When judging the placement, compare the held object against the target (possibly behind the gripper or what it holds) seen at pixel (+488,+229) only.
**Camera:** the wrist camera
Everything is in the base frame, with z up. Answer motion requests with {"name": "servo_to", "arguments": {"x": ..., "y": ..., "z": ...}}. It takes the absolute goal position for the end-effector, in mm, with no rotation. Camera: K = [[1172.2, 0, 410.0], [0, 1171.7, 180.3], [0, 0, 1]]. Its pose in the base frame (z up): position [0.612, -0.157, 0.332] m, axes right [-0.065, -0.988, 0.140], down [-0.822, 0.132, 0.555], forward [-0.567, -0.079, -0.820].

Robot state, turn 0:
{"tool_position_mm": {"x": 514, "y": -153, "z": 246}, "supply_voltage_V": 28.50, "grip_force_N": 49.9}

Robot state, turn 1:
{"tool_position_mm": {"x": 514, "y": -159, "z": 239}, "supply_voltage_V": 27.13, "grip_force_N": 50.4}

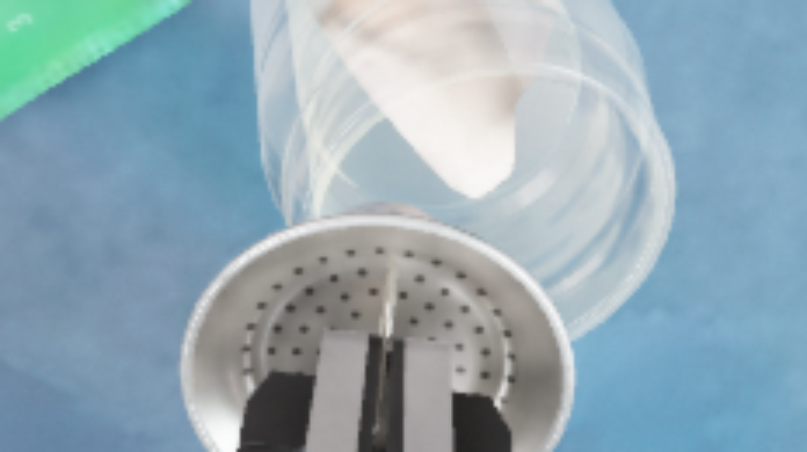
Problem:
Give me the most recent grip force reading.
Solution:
50.4 N

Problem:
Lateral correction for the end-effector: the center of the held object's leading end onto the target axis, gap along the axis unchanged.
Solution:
{"name": "servo_to", "arguments": {"x": 514, "y": -174, "z": 239}}

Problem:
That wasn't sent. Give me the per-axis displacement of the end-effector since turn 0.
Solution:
{"x": 0, "y": -6, "z": -7}

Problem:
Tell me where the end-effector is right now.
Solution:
{"x": 514, "y": -159, "z": 239}
